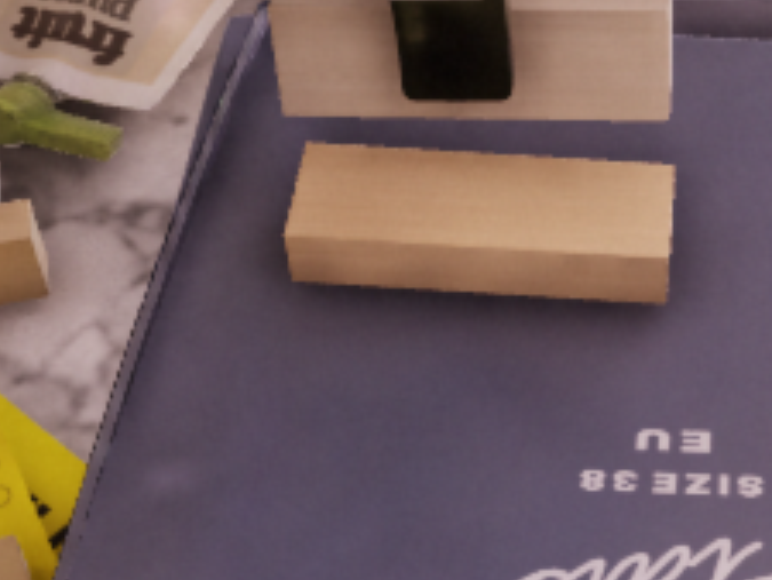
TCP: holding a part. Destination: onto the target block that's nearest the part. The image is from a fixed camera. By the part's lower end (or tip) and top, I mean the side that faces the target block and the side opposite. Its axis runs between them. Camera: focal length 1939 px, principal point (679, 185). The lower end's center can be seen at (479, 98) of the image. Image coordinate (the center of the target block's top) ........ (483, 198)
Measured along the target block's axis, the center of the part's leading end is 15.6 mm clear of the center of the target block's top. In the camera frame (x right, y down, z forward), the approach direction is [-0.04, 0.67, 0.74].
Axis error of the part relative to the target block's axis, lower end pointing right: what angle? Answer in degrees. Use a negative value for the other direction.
1
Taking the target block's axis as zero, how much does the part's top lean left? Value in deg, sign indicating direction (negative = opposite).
1
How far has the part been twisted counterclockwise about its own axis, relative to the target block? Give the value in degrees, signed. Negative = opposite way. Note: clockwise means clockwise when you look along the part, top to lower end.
1
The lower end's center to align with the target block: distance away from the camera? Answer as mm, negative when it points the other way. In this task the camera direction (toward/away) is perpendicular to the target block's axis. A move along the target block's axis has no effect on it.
-12.5
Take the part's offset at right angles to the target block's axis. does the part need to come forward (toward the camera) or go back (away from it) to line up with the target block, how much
forward, 12.5 mm
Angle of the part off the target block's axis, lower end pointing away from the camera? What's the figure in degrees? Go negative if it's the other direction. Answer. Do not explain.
-12
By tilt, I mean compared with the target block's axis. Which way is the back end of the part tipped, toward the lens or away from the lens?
Away from the lens
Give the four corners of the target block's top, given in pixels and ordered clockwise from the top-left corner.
(304, 139), (675, 162), (669, 260), (281, 236)
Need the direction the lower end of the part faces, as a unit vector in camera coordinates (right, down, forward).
[0.00, 0.80, 0.60]
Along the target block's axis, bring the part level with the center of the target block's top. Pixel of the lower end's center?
(482, 152)
